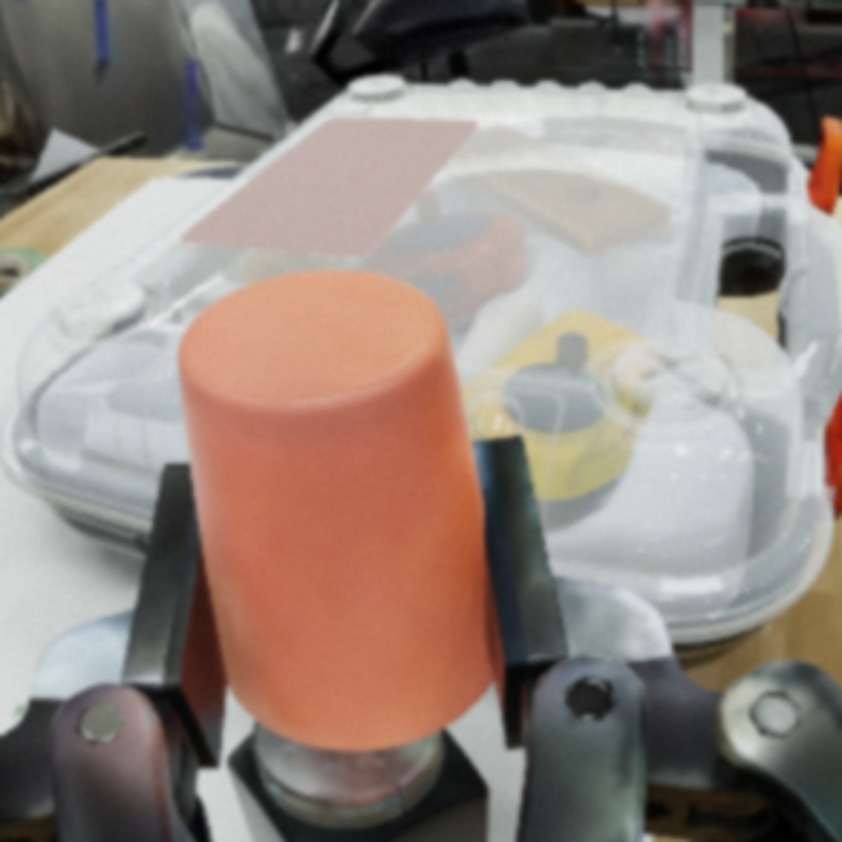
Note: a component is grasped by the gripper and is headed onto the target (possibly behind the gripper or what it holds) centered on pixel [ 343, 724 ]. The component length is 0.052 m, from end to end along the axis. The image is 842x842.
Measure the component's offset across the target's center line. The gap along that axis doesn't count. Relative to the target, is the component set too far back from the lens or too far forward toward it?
Too far forward toward the lens, 2.7 mm.

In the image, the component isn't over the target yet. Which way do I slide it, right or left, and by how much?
Left, 4.7 mm

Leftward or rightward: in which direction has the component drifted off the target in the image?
Rightward

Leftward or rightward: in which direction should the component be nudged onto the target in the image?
Leftward
